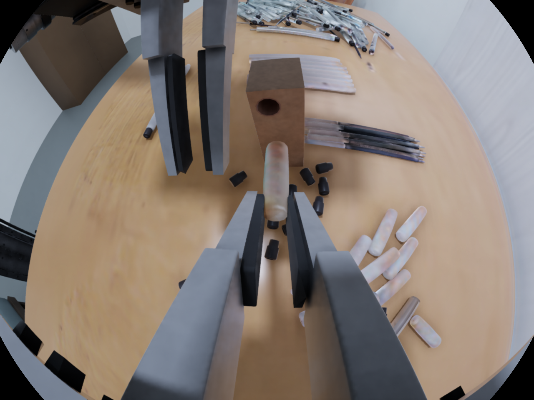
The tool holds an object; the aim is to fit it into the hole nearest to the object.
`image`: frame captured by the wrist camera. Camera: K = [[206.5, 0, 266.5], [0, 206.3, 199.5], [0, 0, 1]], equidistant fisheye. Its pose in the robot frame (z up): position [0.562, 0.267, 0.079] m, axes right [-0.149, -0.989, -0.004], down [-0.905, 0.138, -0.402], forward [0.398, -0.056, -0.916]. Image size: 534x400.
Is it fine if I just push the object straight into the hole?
Not yet. Tilt the object's tail end 12.0° farther from the camera, pivoting on its leading end. Shift the object 5.1 mm left and 3.6 mm closer to the camera. Then push it straight in.

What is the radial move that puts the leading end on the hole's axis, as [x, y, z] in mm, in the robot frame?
[1.0, 5.0, 3.6]

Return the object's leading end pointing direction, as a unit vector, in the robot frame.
[0.96, -0.19, -0.21]

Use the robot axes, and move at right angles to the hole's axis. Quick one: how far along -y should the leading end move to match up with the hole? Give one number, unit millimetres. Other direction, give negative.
-5.0

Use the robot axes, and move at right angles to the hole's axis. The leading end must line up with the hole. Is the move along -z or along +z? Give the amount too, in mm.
3.6 mm +z
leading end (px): (277, 147)
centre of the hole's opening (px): (268, 107)
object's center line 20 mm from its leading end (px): (276, 178)
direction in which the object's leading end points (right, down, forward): [0.05, -0.81, 0.58]
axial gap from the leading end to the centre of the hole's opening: 25.7 mm
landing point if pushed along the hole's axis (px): (277, 112)
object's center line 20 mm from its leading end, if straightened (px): (276, 184)
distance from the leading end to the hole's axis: 6.3 mm
